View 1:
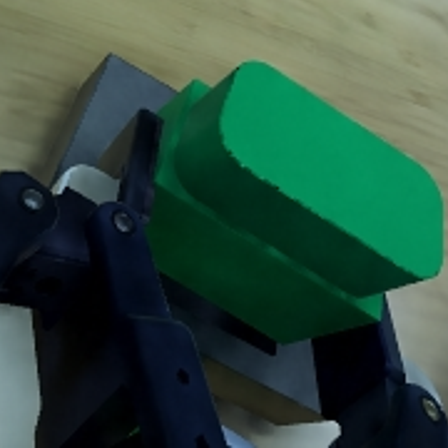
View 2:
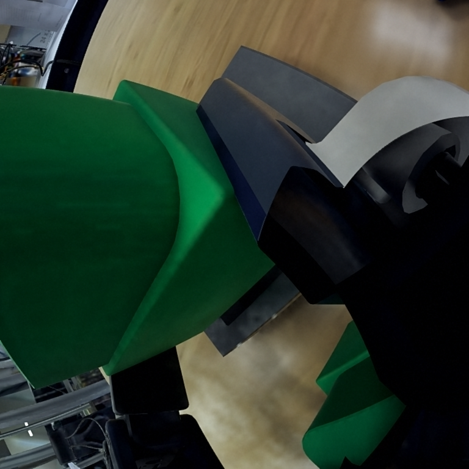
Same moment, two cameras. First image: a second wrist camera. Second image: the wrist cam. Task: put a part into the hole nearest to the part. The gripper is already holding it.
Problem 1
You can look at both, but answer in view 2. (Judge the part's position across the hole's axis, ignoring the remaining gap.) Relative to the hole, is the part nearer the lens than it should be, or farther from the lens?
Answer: Farther

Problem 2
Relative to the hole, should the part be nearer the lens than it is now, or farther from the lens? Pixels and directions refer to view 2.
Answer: Nearer

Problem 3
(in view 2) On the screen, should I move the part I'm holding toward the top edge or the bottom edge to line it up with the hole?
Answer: top

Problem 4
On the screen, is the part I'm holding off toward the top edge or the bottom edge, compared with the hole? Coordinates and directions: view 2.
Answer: bottom

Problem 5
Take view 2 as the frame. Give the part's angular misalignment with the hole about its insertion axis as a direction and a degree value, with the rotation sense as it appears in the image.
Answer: clockwise 2.9 deg

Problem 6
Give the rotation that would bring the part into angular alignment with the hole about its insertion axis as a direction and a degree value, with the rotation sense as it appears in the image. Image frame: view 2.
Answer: anticlockwise 2.9 deg

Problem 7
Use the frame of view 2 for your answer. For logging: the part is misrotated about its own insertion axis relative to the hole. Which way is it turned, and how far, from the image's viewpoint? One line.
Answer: clockwise 2.9 degrees
